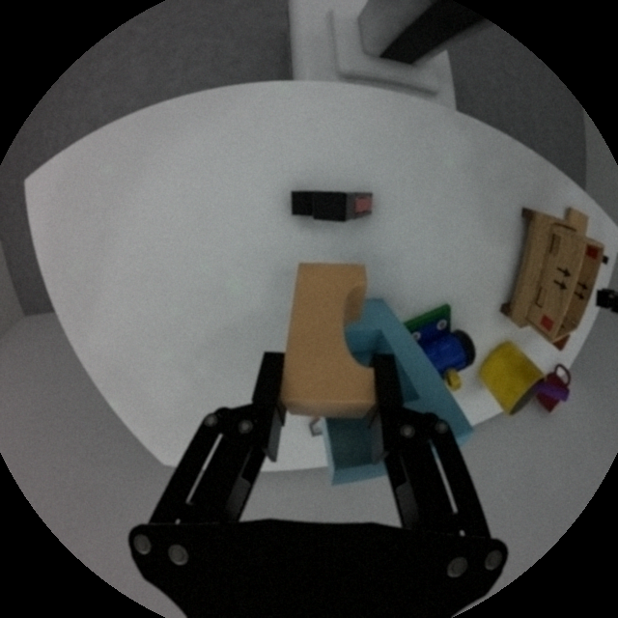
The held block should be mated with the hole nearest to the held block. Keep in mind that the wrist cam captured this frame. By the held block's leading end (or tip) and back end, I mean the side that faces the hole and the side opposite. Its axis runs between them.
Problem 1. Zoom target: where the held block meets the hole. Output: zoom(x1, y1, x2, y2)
zoom(150, 210, 480, 540)
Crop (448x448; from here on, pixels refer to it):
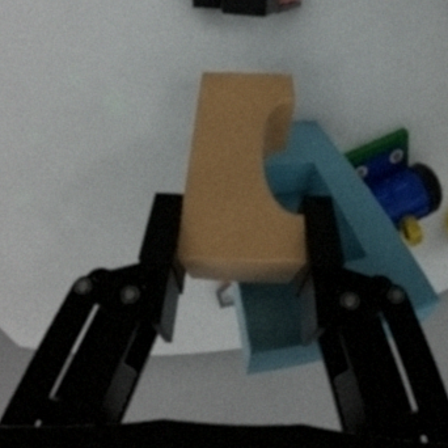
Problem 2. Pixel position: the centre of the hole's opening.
(303, 207)
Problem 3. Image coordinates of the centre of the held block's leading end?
(243, 195)
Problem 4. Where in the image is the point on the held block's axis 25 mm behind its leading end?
(245, 156)
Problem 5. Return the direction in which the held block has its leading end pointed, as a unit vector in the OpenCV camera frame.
[0.06, 0.59, 0.81]
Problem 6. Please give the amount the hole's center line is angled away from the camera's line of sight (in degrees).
48°
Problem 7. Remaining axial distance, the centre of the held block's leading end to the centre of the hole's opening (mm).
16 mm
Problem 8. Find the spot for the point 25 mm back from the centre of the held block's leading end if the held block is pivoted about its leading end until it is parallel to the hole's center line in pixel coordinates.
(245, 130)
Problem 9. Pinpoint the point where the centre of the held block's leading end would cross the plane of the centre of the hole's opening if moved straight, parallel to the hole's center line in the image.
(242, 227)
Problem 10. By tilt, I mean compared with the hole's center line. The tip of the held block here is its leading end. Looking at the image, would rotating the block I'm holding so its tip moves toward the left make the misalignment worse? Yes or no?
Yes
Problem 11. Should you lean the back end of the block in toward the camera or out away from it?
away
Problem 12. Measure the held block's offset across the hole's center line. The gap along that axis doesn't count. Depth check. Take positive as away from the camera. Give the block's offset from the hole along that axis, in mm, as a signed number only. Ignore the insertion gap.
-15
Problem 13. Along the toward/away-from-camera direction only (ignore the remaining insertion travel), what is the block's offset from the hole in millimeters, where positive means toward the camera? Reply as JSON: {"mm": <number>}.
{"mm": 15}
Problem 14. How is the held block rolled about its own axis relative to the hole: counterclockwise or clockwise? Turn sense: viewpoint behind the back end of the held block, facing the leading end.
Clockwise
